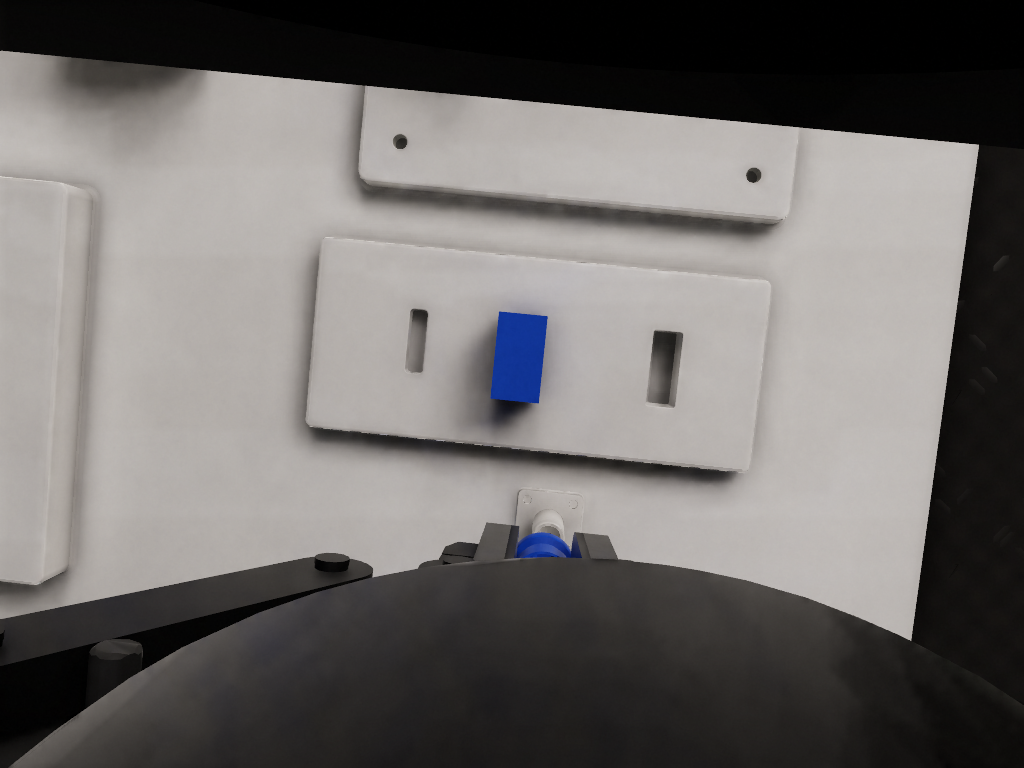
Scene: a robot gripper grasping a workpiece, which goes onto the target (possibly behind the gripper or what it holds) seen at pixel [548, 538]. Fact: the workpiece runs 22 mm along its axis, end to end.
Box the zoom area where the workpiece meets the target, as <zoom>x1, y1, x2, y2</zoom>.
<zoom>470, 500, 610, 640</zoom>
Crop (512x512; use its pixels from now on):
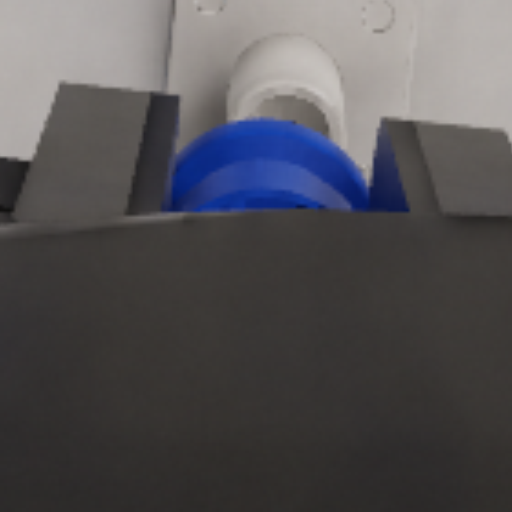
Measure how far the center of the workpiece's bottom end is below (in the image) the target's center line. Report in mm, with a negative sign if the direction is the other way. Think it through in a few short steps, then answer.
Leading end at (262, 232), target at (286, 140)
Gap along the axis ≈ 32.7 mm
Pushed straight on, it lands at (263, 100)
Its miss has a component of 39.8 px toward the top of the picture
Scale that way ≈ 14.35 px/mm
Offset = 39.8 / 14.35 = 2.8 mm
=> -2.8
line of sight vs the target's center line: 14°
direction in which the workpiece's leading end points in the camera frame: [0.03, -0.06, 1.00]
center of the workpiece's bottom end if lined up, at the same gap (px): (289, 279)
